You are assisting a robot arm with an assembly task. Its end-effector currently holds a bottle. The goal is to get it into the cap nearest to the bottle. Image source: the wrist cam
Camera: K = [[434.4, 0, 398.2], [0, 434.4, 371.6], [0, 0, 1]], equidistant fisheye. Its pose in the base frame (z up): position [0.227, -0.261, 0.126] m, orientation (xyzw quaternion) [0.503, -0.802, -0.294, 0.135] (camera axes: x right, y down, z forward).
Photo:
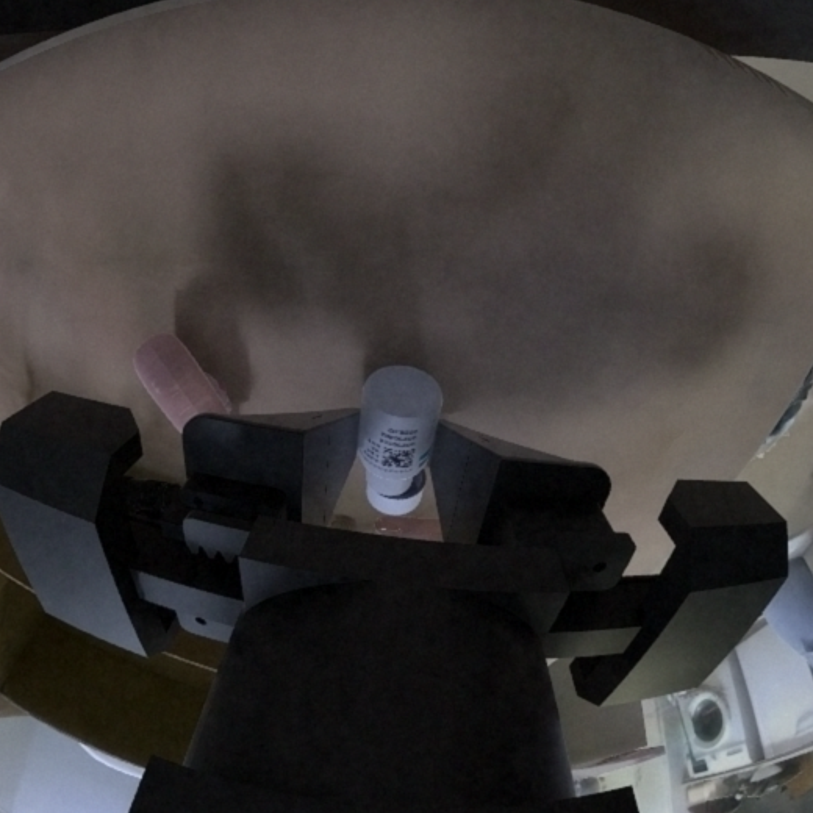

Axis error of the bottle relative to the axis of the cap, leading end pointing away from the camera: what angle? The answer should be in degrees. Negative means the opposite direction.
1
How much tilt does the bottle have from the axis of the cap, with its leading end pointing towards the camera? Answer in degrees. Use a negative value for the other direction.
-1
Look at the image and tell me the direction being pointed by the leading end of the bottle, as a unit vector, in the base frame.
[-0.83, 0.56, -0.02]
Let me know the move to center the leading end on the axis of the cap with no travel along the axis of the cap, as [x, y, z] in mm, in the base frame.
[-1.7, -2.6, -2.0]
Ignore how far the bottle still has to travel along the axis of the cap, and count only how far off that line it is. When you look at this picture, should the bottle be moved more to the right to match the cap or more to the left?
right
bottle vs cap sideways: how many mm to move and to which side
3 mm, right
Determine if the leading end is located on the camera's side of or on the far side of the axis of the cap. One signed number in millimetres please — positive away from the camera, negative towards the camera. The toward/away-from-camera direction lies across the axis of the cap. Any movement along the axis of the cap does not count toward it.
-2
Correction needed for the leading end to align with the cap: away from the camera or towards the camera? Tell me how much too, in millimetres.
2 mm away
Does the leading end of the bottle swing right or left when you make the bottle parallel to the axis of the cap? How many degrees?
1 degree right
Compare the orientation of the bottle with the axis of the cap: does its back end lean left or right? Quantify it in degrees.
1 degree right
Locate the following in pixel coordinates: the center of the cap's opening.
[396, 475]
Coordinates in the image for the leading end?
[388, 476]
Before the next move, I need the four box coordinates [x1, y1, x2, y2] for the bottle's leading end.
[365, 458, 412, 495]
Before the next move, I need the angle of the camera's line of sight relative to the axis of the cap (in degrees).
39
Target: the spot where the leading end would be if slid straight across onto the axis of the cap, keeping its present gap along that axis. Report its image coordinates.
[396, 473]
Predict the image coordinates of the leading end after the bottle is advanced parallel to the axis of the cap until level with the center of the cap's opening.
[388, 478]
